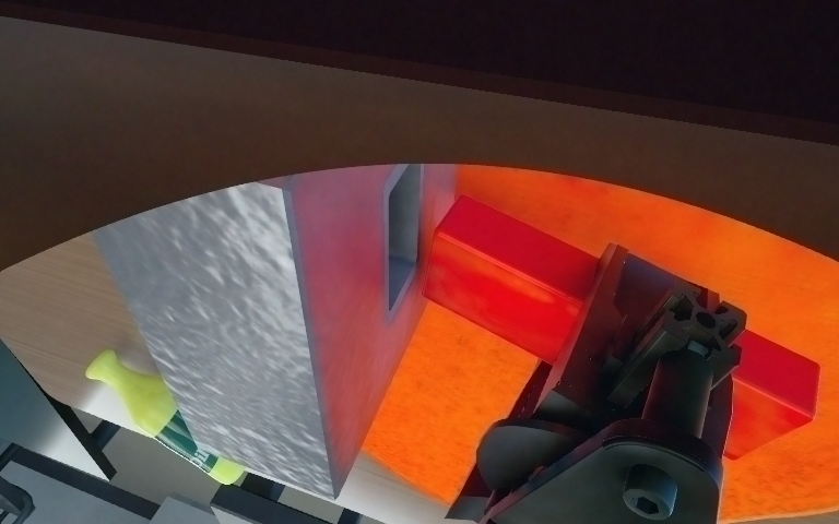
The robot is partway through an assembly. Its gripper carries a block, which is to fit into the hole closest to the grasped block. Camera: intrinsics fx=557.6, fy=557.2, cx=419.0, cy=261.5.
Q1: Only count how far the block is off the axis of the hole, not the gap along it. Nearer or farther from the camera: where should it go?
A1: nearer

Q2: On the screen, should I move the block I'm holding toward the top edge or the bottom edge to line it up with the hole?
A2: top

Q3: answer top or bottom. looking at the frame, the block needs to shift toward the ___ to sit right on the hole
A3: top

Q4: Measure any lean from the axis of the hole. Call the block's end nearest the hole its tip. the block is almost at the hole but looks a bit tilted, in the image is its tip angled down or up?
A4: its tip is angled up.

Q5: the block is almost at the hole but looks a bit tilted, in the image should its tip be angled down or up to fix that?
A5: its tip should be angled down.
